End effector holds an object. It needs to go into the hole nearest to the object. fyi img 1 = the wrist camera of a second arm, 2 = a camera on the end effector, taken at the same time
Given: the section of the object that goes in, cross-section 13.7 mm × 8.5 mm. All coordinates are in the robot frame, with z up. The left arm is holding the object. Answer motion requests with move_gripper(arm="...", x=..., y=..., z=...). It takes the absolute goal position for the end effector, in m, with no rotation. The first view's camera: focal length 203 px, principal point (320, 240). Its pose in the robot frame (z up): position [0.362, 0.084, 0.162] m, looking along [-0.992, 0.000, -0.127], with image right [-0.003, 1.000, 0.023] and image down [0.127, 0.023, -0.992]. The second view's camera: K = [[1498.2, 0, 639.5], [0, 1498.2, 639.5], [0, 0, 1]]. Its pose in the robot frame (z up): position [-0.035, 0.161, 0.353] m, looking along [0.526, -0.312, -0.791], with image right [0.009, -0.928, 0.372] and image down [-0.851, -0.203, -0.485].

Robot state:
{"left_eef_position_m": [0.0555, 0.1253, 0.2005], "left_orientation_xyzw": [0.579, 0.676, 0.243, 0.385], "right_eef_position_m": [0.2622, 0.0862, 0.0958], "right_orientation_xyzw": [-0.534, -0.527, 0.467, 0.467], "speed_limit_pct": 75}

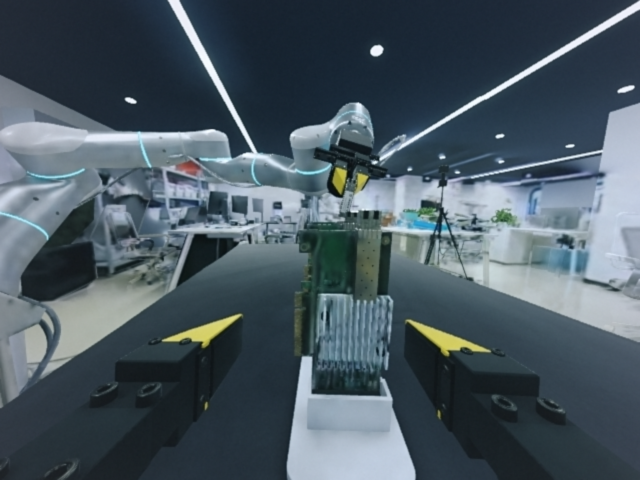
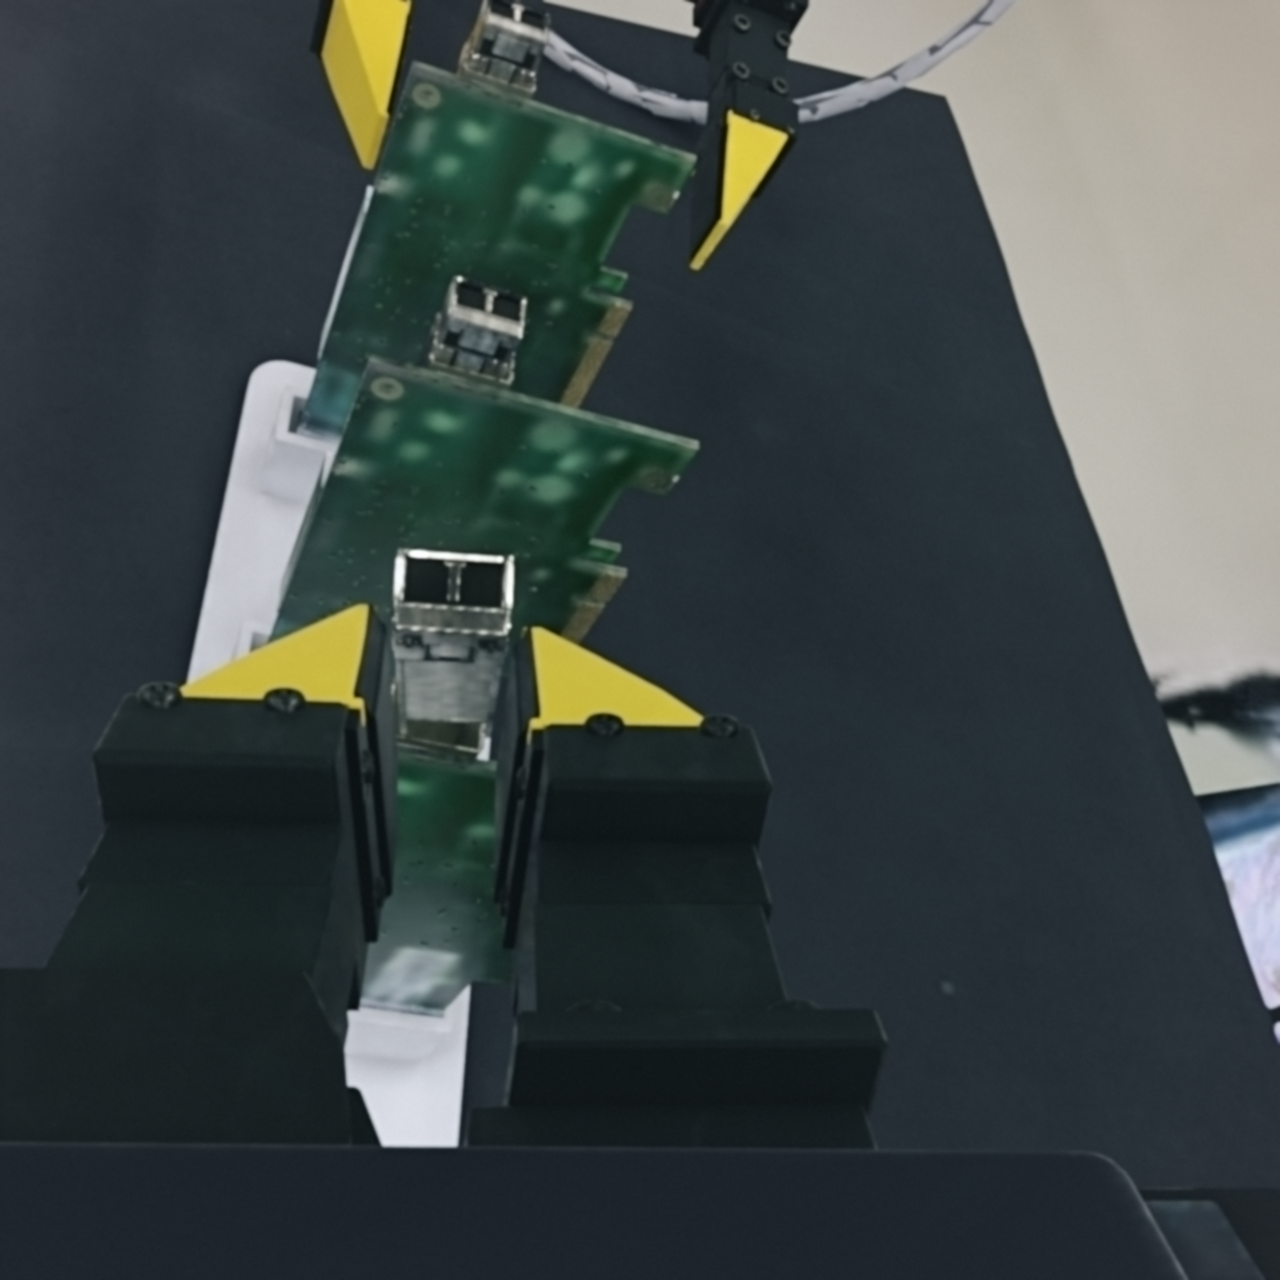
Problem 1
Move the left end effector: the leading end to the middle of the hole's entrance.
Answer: move_gripper(arm="left", x=0.0570, y=0.1257, z=0.1961)

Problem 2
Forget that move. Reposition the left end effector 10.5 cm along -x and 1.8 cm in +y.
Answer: move_gripper(arm="left", x=-0.0495, y=0.1433, z=0.2005)

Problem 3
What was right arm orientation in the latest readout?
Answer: [-0.534, -0.527, 0.467, 0.467]
